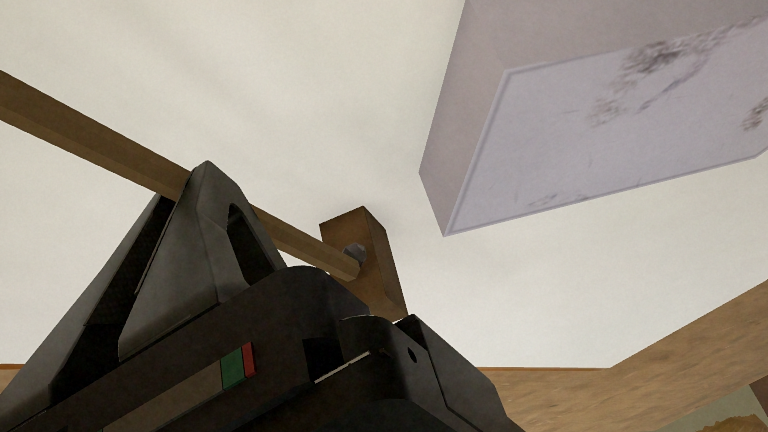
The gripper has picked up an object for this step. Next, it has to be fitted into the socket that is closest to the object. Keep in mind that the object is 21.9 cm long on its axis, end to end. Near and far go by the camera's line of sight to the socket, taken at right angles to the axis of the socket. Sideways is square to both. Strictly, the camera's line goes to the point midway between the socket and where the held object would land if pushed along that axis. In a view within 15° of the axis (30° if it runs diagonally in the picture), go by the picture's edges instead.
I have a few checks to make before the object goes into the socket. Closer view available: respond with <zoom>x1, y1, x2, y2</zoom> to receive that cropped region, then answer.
<zoom>300, 240, 400, 340</zoom>
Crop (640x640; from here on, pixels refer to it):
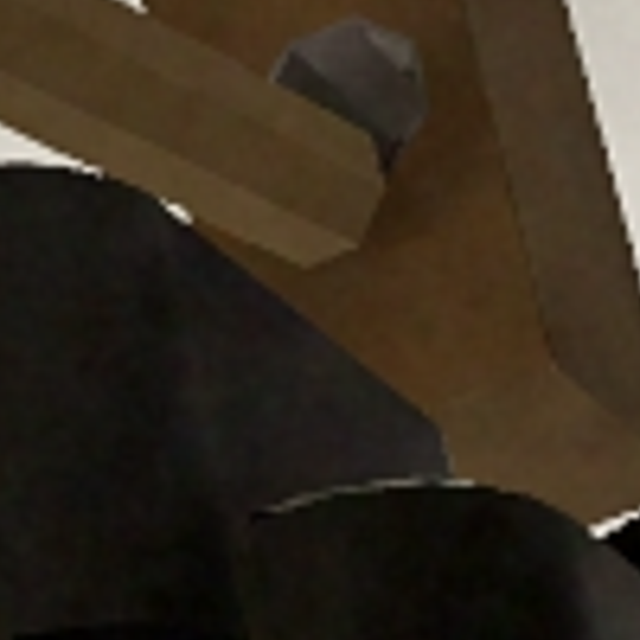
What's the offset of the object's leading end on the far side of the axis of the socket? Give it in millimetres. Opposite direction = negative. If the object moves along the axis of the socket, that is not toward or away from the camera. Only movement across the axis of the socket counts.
-6.4
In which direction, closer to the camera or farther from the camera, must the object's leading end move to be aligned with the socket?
Farther
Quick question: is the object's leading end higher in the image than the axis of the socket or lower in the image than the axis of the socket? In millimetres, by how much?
4.6 mm lower
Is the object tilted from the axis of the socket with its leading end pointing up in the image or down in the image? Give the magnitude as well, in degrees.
7 degrees up
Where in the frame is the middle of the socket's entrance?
(339,107)
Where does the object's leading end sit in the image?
(314,189)
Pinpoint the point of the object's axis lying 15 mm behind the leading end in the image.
(188,126)
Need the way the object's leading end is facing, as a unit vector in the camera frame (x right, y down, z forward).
[0.42, 0.30, 0.86]
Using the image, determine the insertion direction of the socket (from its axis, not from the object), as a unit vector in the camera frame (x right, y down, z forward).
[0.37, 0.41, 0.84]
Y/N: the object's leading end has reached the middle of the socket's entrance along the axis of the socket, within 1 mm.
No
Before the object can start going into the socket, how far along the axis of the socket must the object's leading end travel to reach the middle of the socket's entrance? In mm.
6.2 mm
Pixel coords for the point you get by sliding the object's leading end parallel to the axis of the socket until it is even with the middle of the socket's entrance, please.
(357,226)
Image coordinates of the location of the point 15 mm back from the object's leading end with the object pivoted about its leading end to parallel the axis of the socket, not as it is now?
(202,95)
